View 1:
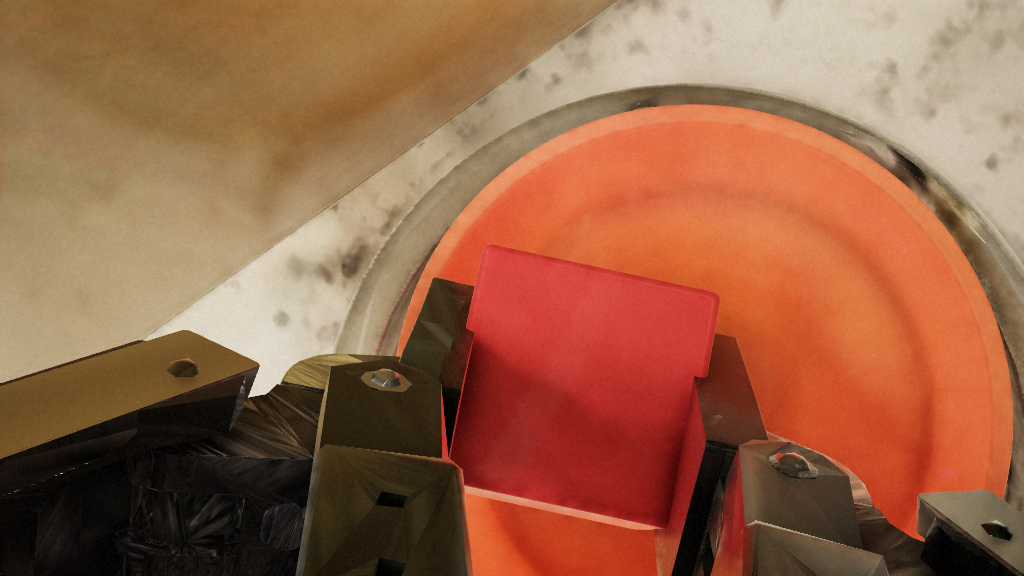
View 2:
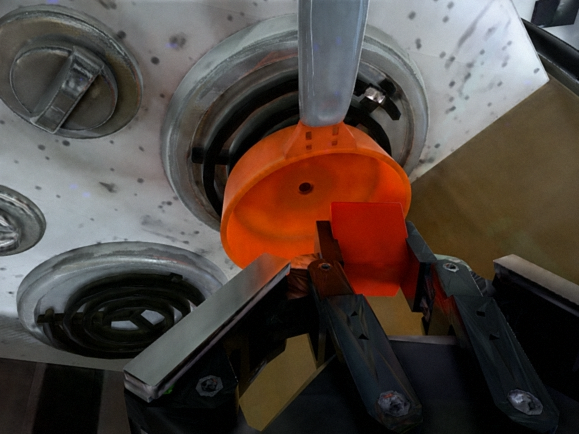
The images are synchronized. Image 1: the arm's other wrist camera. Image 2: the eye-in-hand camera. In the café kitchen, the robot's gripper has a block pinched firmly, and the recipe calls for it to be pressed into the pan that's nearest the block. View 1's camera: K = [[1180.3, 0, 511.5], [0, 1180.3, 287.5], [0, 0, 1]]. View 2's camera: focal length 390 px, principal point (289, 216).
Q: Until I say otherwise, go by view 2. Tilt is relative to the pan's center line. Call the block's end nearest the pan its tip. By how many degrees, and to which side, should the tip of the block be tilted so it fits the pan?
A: 14° to the left
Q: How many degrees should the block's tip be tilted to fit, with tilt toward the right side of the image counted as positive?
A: -14°
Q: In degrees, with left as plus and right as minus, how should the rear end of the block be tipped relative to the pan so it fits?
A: -14°
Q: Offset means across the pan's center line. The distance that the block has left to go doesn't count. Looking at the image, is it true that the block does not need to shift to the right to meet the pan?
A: Yes
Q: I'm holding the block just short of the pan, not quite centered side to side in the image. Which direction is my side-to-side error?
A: Rightward.
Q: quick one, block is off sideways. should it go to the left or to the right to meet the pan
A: to the left
